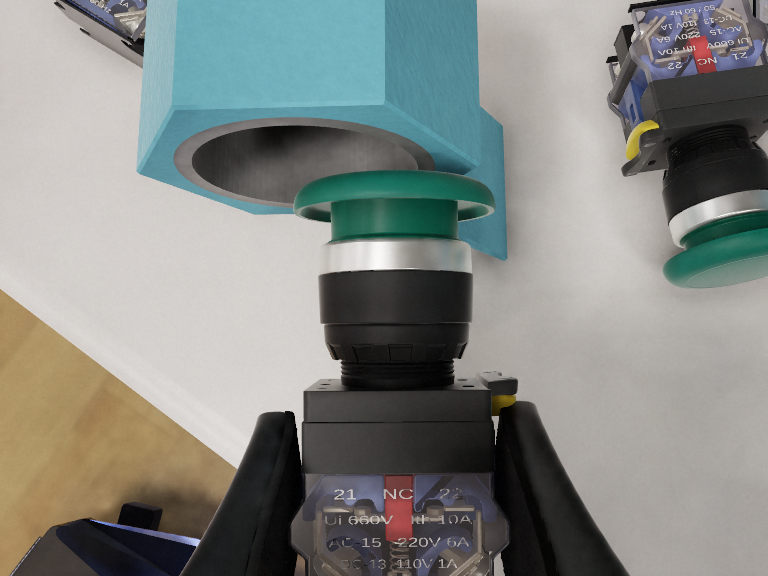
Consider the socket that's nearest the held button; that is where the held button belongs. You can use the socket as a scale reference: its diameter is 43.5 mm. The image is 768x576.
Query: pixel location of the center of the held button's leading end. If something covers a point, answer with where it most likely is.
[393, 182]
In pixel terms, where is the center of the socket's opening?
[306, 170]
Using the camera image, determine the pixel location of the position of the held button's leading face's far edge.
[388, 197]
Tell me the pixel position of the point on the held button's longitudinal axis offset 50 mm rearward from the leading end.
[396, 447]
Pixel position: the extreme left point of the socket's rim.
[193, 168]
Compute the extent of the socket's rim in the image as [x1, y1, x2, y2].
[191, 125, 417, 204]
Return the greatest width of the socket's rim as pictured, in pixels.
226 px
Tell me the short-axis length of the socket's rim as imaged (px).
78 px
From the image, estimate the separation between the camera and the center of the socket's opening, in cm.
15.2 cm
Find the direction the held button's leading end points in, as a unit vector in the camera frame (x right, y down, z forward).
[-0.01, -1.00, 0.04]
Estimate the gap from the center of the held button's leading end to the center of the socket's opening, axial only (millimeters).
3.5 mm
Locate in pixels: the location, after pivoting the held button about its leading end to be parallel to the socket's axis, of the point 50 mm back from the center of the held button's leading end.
[394, 450]
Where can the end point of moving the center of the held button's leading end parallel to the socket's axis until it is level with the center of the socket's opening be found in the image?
[393, 164]
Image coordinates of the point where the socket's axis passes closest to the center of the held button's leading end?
[306, 187]
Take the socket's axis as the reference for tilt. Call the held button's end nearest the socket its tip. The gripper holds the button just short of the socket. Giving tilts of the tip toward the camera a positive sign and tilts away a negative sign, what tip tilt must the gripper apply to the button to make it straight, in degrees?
-9°
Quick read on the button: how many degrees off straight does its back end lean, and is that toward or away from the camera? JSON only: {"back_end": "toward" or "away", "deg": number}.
{"back_end": "away", "deg": 9}
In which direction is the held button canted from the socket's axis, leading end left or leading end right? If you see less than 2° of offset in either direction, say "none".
none
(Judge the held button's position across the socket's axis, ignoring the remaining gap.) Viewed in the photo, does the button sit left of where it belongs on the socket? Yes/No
No
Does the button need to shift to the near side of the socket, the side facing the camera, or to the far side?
far
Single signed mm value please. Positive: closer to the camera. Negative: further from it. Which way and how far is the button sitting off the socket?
3.8
